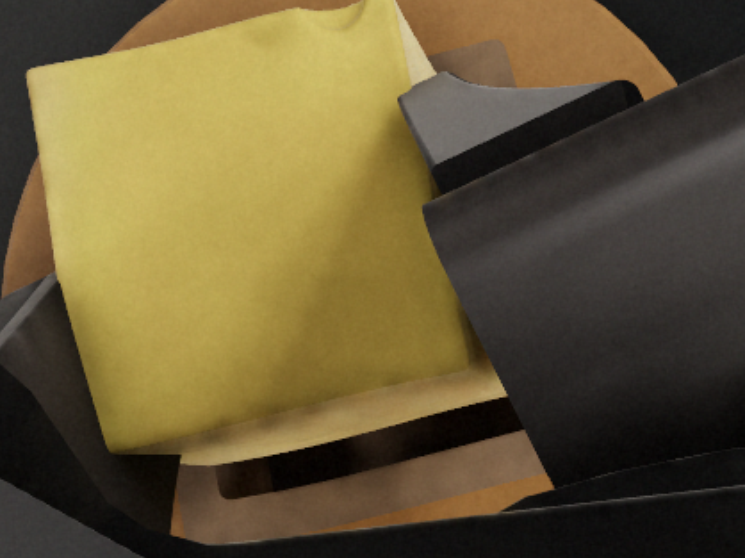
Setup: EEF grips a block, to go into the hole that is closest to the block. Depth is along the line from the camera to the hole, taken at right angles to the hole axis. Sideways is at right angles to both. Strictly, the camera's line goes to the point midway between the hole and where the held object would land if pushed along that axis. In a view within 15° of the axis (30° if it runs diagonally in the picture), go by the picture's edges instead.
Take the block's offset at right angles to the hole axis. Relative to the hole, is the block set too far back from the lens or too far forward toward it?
Too far back from the lens, 2.8 mm.
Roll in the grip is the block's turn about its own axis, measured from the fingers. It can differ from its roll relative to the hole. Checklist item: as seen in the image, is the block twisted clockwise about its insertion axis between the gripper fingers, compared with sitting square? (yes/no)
Yes
